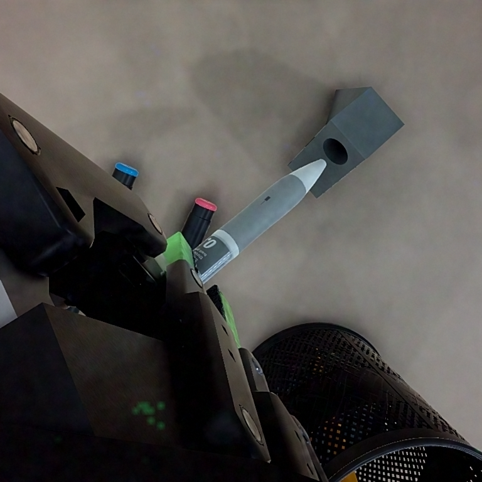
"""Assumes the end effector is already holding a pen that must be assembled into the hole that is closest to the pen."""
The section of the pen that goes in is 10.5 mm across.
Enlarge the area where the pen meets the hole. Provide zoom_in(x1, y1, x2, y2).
zoom_in(230, 100, 380, 250)
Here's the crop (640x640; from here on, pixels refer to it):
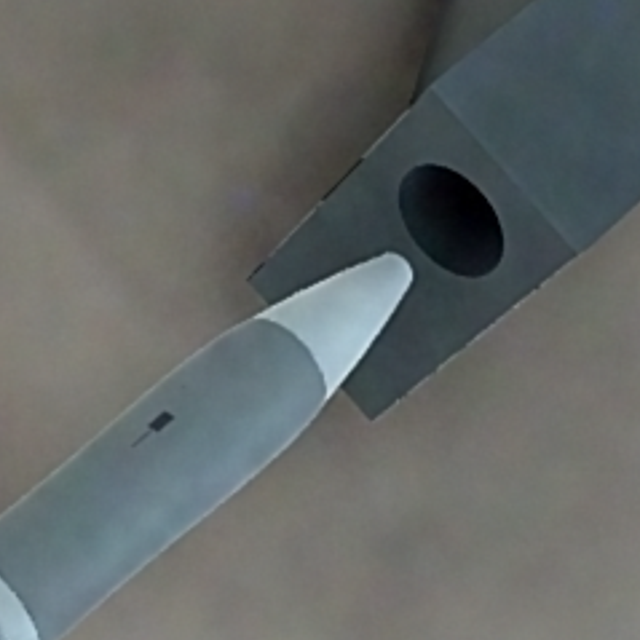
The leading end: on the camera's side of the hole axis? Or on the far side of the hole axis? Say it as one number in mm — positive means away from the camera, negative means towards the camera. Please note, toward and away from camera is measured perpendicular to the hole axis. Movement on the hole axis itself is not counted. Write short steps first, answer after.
Leading end at [398, 268], hole at [450, 221]
Gap along the axis ≈ 5.1 mm
Pushed straight in, it lands at [434, 237]
Its miss has a component of 22.0 px away from the camera
Scale that way ≈ 7.24 px/mm
Offset = 22.0 / 7.24 = 3.0 mm
Final answer: 3.0
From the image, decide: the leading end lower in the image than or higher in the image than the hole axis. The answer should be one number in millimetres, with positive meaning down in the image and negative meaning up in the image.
0.2
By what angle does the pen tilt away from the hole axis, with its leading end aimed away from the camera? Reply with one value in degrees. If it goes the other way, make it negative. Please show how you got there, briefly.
If it were straight, the pen would be seen about 53° from end-on
It's seen about 54° from end-on
Its rear end leans 54 - 53 = 1° away from the camera, so its leading end points towards the camera
Final answer: -1
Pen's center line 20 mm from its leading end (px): [247, 394]
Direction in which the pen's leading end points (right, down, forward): [0.69, -0.59, 0.42]
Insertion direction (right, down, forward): [0.69, -0.59, 0.42]
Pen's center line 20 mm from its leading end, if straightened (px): [249, 396]
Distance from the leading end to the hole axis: 3.0 mm
